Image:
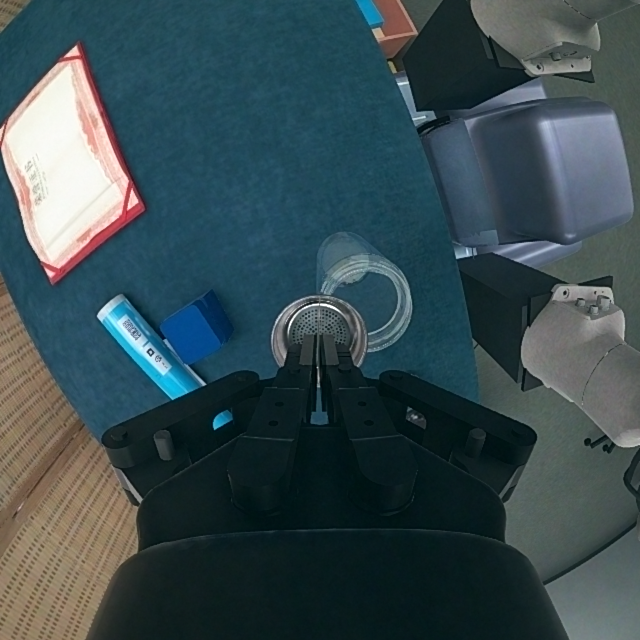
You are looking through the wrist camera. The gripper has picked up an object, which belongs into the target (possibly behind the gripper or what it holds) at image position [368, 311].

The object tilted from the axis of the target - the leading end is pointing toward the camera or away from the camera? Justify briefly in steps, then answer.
If it were straight, the object would be seen about 24° from end-on
It's seen about 16° from end-on
Its tail end leans 24 - 16 = 8° toward the camera, so its leading end points away from the camera
=> away
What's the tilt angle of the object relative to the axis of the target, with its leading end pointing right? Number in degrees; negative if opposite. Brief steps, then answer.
Leading end at (319, 335)
10 mm back along its center line: (319, 340)
If it were straight, that would be at (319, 343)
The difference has a component of 0.7 px right
At about 1.84 px/mm, that's 0.7 / 1.84 = 0.4 mm
Its tail end leans asin(0.4 / 10) = 2° that way, so its leading end points left
=> -2
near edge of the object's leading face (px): (309, 299)
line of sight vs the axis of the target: 22 degrees
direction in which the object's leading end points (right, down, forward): [-0.02, -0.22, 0.97]
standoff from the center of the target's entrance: 24.0 mm
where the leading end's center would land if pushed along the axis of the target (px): (318, 320)
